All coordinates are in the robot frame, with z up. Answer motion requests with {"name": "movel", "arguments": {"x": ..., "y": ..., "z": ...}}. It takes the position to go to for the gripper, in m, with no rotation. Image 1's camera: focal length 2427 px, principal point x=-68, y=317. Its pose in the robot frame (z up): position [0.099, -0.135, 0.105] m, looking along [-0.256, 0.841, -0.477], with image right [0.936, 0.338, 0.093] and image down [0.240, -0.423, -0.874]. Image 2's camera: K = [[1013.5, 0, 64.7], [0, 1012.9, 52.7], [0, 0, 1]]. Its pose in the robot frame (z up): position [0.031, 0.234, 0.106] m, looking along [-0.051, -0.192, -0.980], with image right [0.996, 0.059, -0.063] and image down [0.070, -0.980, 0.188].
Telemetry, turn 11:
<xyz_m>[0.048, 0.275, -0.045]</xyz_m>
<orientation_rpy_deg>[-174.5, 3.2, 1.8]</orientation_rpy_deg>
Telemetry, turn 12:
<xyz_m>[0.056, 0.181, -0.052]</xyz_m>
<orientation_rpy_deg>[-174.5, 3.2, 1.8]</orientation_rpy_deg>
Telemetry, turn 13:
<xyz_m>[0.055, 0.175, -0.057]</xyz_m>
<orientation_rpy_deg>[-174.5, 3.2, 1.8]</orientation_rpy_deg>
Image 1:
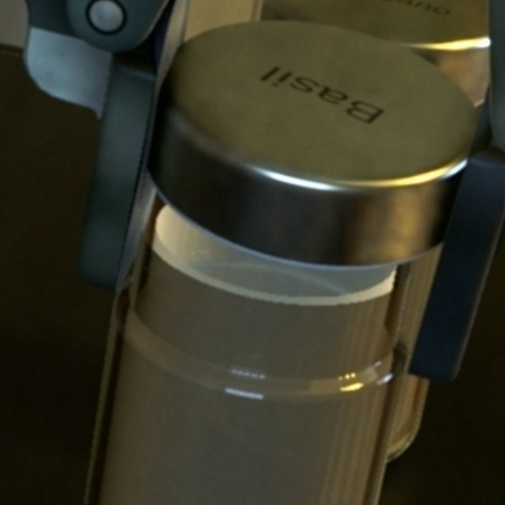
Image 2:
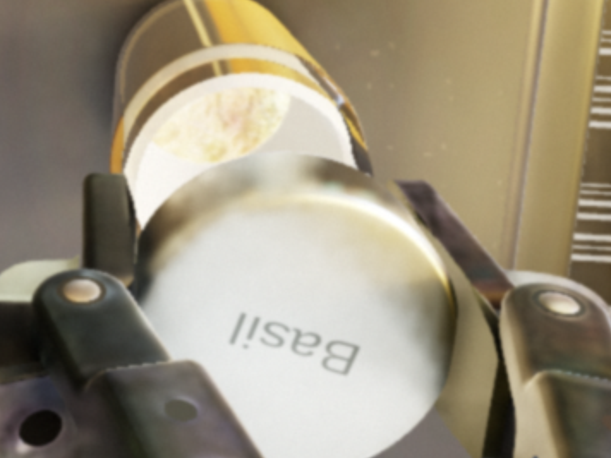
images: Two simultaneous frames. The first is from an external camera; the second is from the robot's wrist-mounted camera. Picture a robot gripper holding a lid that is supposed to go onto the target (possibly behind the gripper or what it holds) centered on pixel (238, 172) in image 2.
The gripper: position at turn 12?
[0.056, 0.181, -0.052]
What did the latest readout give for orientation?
[-174.5, 3.2, 1.8]
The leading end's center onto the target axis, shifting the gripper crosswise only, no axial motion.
{"name": "movel", "arguments": {"x": 0.052, "y": 0.184, "z": -0.057}}
